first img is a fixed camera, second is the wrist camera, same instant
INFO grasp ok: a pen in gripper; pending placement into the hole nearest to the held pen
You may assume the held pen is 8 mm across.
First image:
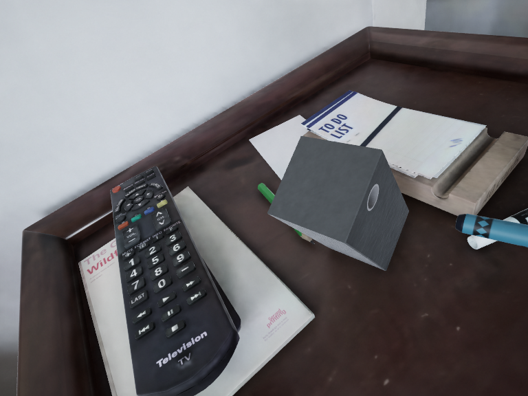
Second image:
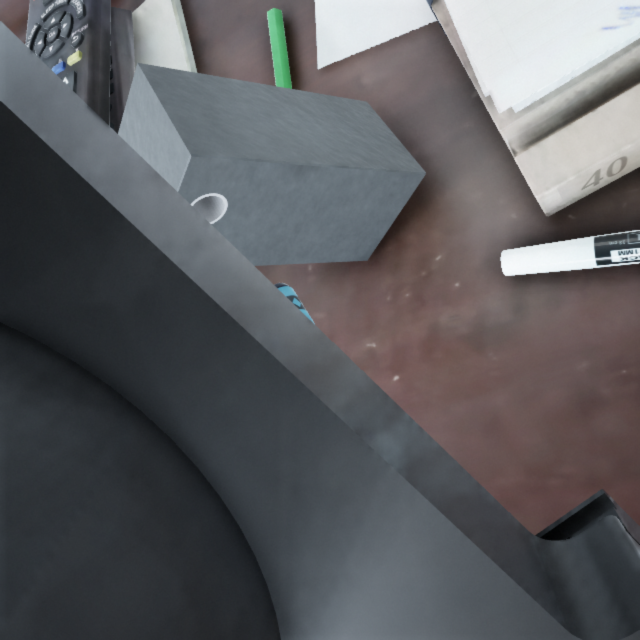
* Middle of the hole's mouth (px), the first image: [373, 197]
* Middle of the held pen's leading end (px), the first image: [455, 221]
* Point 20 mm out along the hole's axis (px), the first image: [420, 210]
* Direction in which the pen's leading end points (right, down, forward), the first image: [-0.76, -0.19, 0.62]
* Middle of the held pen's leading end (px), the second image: [275, 289]
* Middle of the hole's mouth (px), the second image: [207, 210]
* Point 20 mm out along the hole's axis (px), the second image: [234, 259]
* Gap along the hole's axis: 3.3 cm
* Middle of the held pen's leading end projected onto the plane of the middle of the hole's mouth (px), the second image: [228, 207]
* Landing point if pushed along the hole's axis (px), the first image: [377, 200]

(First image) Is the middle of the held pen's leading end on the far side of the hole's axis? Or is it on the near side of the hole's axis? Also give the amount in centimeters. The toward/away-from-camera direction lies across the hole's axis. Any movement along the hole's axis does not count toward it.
0.7 cm to the far side

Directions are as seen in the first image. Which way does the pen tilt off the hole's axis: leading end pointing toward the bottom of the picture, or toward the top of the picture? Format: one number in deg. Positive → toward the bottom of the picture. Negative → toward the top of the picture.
4

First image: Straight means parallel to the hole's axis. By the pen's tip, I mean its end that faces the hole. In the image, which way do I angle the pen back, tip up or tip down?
Tip up
